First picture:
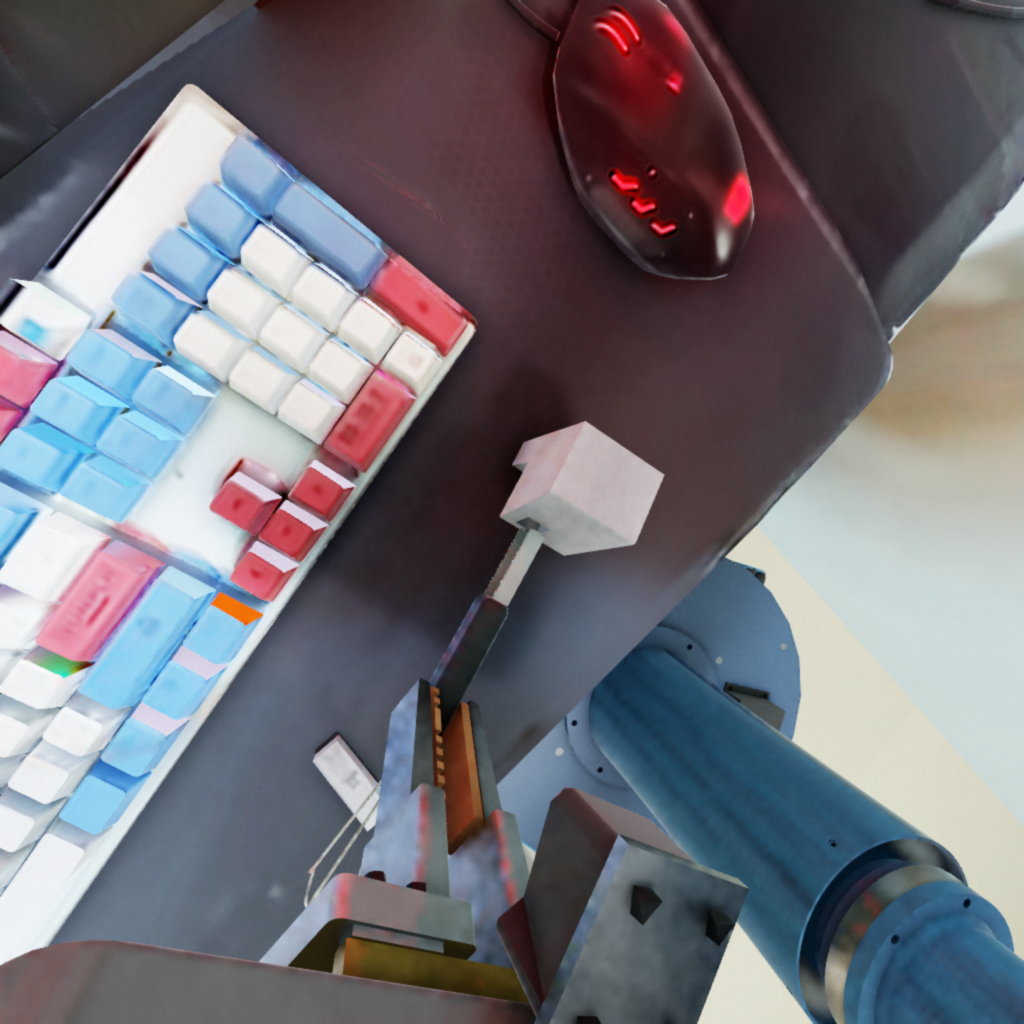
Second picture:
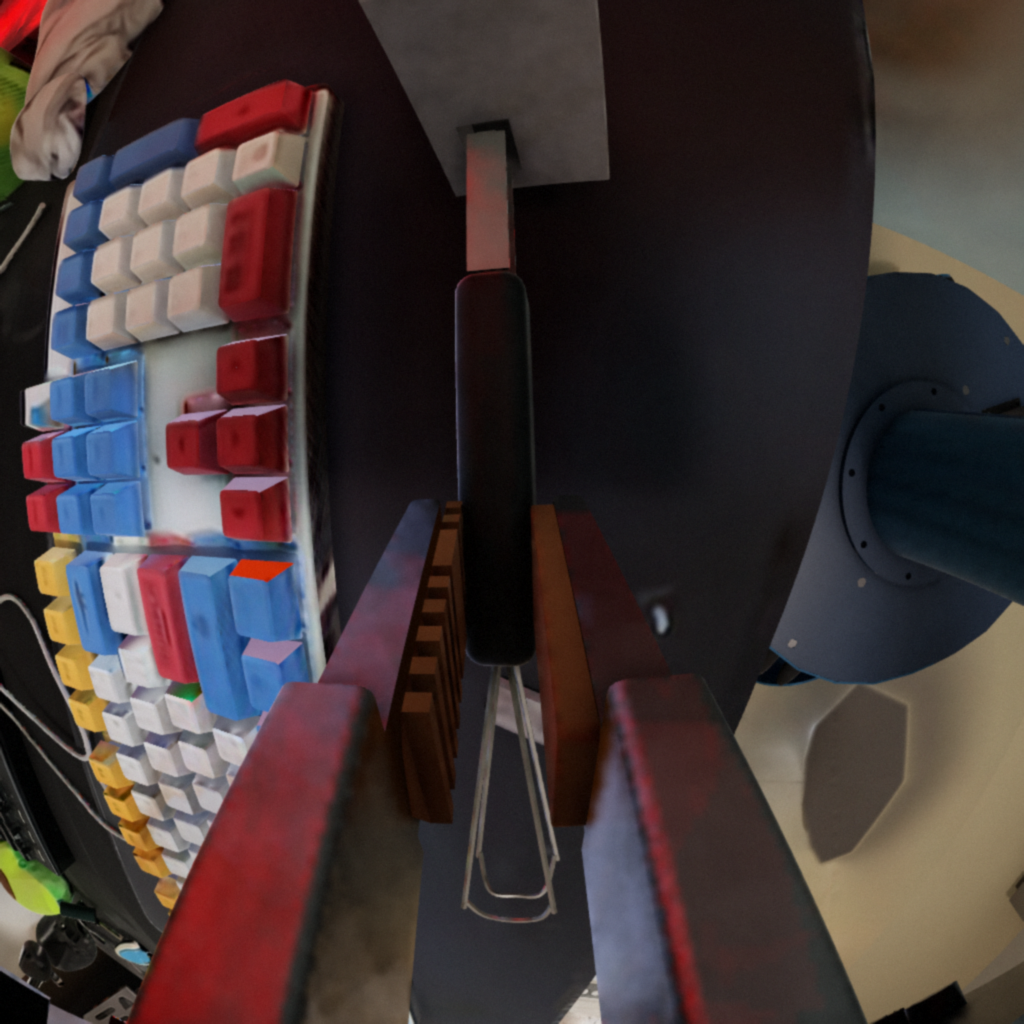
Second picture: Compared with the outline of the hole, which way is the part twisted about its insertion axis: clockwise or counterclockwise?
It's twisted clockwise.
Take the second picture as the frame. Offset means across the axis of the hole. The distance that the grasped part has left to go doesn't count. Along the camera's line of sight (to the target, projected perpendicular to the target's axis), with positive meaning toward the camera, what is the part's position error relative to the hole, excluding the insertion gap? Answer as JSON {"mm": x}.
{"mm": 2.2}
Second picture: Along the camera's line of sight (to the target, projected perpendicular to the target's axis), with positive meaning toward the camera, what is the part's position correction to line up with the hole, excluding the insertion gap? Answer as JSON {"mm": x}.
{"mm": -2.2}
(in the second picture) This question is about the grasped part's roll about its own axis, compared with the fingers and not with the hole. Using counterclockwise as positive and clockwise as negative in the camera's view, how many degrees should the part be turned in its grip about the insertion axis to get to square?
-7°
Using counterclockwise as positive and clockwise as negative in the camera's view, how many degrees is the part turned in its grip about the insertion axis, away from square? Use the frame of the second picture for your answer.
+7°
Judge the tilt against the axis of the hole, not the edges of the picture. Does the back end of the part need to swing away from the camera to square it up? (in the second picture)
No
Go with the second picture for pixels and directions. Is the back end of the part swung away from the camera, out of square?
Yes
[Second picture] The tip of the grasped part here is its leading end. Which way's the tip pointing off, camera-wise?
Toward the camera.
